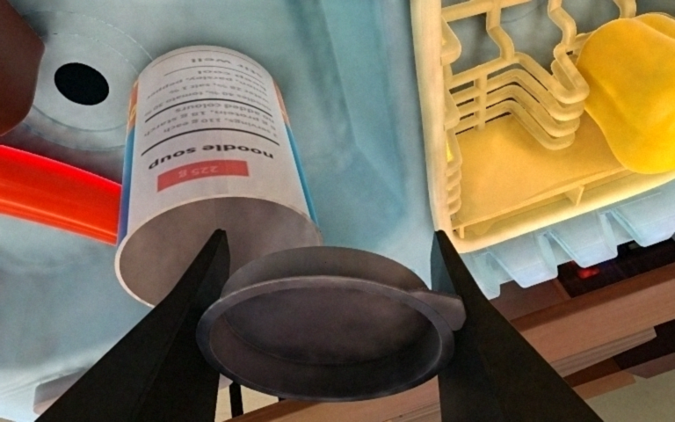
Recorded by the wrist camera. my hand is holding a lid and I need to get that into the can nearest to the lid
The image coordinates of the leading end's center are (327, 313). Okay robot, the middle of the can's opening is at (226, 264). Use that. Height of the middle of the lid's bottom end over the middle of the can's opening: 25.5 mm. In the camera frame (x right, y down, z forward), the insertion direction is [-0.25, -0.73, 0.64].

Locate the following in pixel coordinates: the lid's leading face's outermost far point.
(327, 361)

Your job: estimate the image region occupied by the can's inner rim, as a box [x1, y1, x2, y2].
[119, 196, 319, 314]

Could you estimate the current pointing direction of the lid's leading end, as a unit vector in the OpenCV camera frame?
[0.02, -0.71, 0.70]

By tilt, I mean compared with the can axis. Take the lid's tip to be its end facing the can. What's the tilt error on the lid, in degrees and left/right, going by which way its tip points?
15° right

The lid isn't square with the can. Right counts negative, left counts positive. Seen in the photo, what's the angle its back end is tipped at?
15°

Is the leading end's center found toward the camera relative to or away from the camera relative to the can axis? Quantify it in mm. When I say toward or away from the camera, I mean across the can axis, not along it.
toward, 3 mm

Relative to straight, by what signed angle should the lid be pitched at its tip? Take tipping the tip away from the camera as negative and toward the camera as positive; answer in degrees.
+4°

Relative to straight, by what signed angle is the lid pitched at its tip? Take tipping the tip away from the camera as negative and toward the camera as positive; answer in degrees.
-4°
